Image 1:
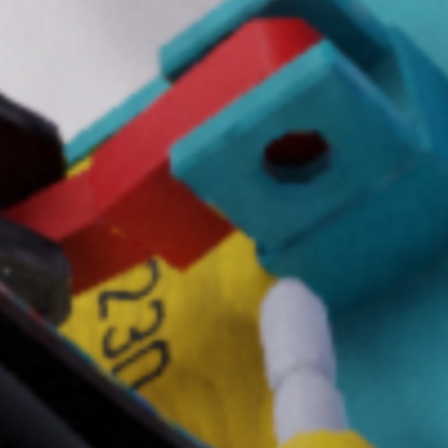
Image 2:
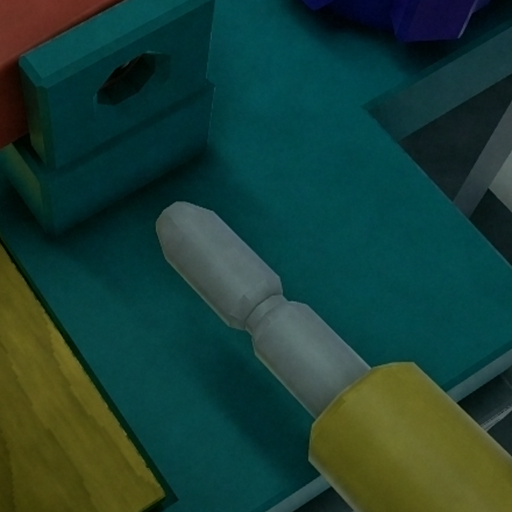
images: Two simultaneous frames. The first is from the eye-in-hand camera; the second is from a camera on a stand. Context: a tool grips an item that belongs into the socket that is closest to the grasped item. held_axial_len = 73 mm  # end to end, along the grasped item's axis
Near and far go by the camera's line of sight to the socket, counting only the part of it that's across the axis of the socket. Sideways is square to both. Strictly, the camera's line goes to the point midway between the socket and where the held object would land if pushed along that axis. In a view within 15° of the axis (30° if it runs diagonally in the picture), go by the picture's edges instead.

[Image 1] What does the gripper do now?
Swing the item's rear end 9 degrees away from the viewer, pivoting on its leading end. Move the item 4.3 mm to the right and 4.7 mm toward the viewer. Then slide it straight in.
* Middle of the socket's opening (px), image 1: [298, 163]
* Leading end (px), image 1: [288, 293]
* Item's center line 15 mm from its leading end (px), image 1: [301, 368]
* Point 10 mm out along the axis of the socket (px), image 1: [308, 215]
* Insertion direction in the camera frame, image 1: [-0.12, -0.67, 0.73]
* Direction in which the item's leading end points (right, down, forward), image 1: [-0.11, -0.55, 0.83]
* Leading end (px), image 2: [169, 215]
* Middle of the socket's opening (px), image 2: [131, 85]
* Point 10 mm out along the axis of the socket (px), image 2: [172, 137]
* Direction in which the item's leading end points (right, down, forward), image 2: [-0.56, -0.64, 0.52]
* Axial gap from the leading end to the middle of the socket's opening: 18.9 mm
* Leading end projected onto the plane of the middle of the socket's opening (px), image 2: [94, 113]
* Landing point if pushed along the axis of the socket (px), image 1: [271, 193]
